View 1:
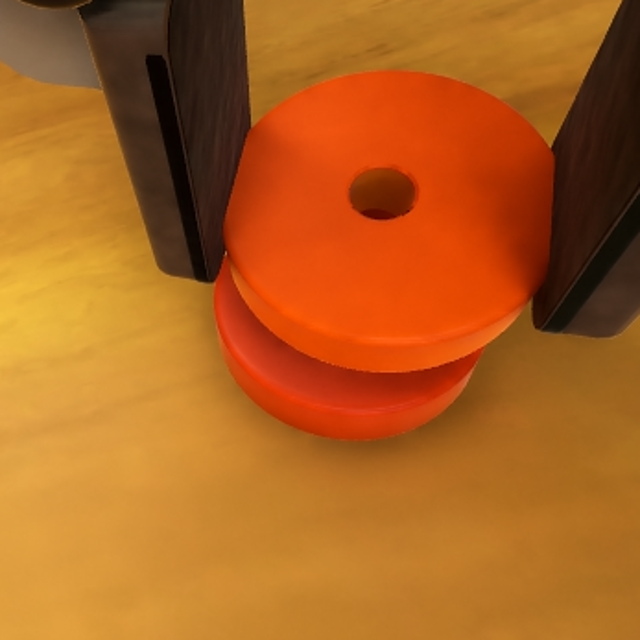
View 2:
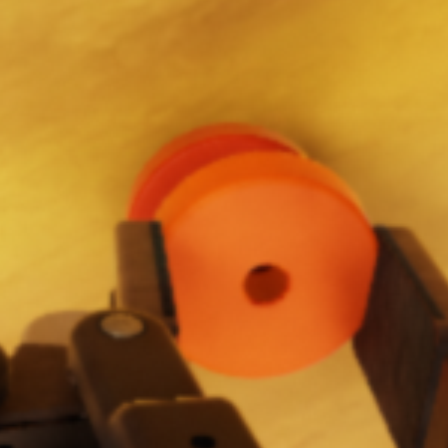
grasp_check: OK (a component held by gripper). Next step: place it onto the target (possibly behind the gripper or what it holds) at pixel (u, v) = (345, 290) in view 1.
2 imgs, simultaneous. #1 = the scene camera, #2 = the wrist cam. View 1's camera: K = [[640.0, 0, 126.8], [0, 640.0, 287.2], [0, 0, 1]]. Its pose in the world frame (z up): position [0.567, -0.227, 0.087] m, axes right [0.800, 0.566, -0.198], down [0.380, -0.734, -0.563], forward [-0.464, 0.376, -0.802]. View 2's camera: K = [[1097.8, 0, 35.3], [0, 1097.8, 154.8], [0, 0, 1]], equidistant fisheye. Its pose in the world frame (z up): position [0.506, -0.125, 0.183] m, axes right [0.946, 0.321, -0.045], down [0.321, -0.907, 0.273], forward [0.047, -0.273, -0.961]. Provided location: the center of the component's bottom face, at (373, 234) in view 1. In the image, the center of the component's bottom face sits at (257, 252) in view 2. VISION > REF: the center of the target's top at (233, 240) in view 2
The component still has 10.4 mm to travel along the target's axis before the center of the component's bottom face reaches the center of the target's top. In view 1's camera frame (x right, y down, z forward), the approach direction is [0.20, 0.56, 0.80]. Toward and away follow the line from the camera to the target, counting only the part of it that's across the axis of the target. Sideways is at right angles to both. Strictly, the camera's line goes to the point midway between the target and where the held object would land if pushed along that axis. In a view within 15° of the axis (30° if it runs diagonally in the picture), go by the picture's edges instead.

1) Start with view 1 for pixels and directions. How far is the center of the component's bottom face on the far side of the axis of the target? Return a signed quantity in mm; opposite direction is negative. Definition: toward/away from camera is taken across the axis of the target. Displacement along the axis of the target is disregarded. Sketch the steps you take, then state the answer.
View 1: leading end at (373, 234), target at (345, 290)
View 2: leading end at (257, 252), target at (233, 240)
Let g be the gap along the axis, d the offset away from view 1's camera, and s the offset to the right in view 1
s ≈ 2.4 mm
In view 1 it looks 7.3 mm out along the axis: 0.57 g + 0.82 d - 0.02 s = 7.3
In view 2 it looks 3.2 mm out along the axis: 0.37 g - 0.85 d + 0.37 s = 3.2
Solving: g = 10.3 mm, d = 1.8 mm
Final answer: 1.8
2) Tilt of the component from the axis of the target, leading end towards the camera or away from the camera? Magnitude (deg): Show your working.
Leading end at (373, 234)
10 mm back along its center line: (382, 189)
If it were straight, that would be at (383, 178)
The difference has a component of 10.5 px towards the camera
At about 6.62 px/mm, that's 10.5 / 6.62 = 1.6 mm
Its tail end leans asin(1.6 / 10) = 9° that way, so its leading end points away from the camera
Final answer: 9 deg away
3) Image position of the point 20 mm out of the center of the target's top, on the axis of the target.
(358, 190)
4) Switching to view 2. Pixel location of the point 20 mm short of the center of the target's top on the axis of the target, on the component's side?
(250, 285)
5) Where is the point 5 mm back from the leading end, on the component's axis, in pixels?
(261, 269)
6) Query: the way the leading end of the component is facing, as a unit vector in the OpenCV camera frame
[0.05, -0.42, 0.91]
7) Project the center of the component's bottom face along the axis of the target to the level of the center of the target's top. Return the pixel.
(248, 230)
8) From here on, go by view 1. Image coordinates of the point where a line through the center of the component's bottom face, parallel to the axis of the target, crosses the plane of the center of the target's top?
(365, 282)
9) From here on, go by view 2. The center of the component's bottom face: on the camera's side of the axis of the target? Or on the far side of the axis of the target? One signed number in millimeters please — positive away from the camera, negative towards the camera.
-0.6
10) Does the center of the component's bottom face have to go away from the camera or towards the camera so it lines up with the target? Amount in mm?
0.6 mm away
